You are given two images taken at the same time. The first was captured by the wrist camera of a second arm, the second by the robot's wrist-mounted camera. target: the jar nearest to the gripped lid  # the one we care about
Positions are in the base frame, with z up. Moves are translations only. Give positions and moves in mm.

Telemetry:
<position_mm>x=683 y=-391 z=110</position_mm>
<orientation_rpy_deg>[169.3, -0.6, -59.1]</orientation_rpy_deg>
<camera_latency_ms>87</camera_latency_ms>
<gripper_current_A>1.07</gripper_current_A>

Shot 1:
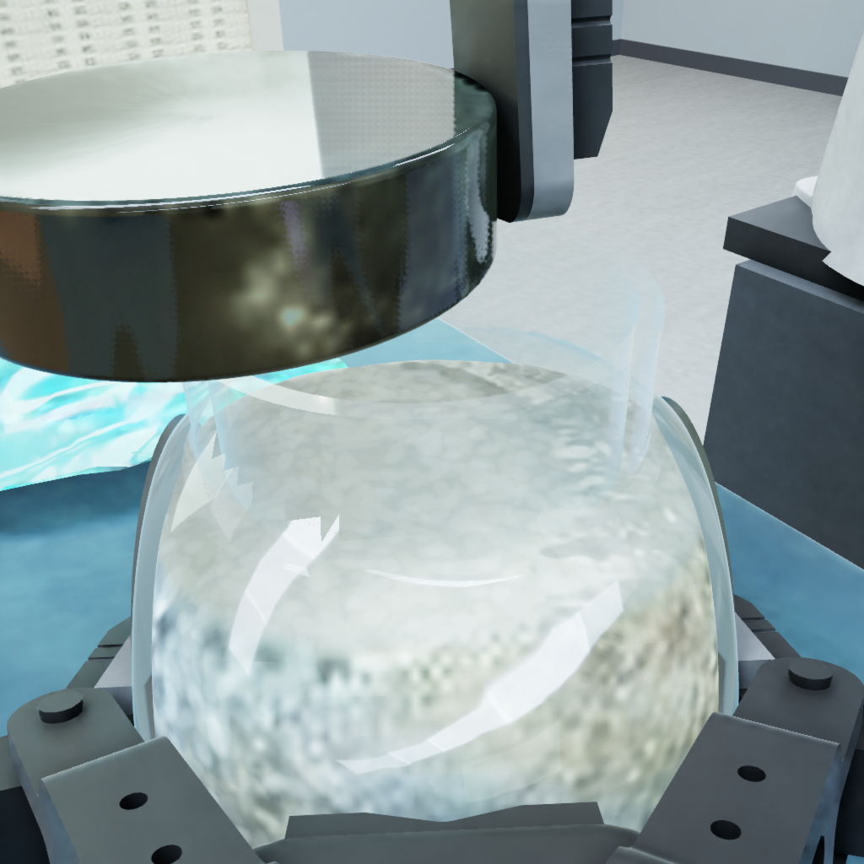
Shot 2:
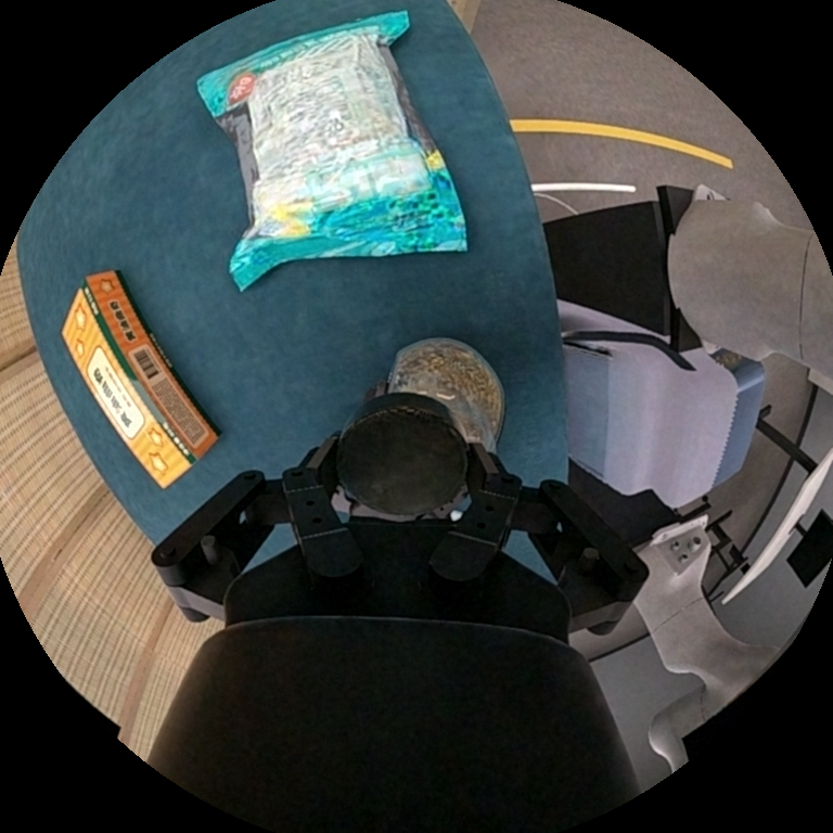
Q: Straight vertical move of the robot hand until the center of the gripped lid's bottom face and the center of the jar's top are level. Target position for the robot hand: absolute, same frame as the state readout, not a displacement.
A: x=683 y=-391 z=105
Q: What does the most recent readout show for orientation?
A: [169.3, -0.6, -59.1]
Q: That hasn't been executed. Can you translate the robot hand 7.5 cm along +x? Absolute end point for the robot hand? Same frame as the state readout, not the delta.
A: x=758 y=-391 z=110
